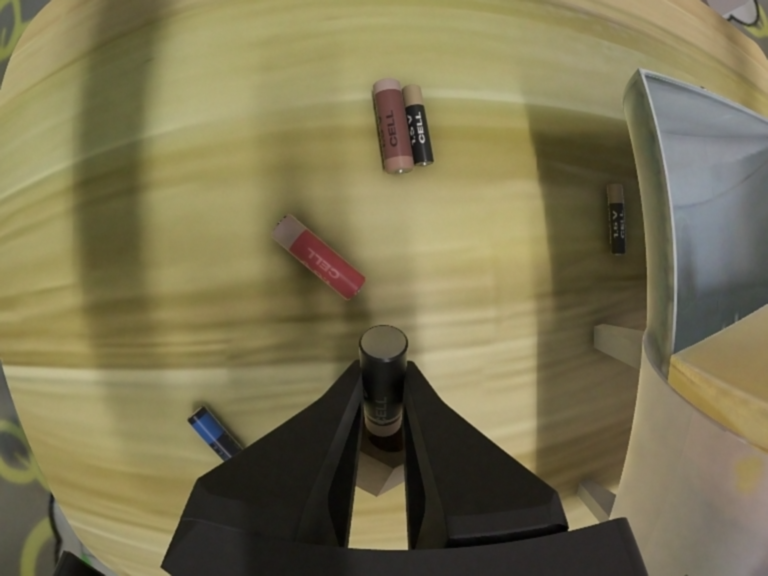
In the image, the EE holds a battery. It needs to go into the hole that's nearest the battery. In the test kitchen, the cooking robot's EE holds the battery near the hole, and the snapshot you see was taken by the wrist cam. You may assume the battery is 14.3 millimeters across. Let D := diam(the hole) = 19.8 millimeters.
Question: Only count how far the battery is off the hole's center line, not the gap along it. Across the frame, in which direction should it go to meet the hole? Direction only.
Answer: right

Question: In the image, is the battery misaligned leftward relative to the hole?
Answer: Yes

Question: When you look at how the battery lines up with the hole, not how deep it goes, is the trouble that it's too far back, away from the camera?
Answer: Yes

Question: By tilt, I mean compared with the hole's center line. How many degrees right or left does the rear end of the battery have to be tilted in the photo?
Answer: 10° right.

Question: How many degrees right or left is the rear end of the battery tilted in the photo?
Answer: 10° left.

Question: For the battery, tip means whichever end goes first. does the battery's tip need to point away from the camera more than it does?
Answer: no

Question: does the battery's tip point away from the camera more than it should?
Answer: yes

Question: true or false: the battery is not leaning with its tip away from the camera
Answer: false
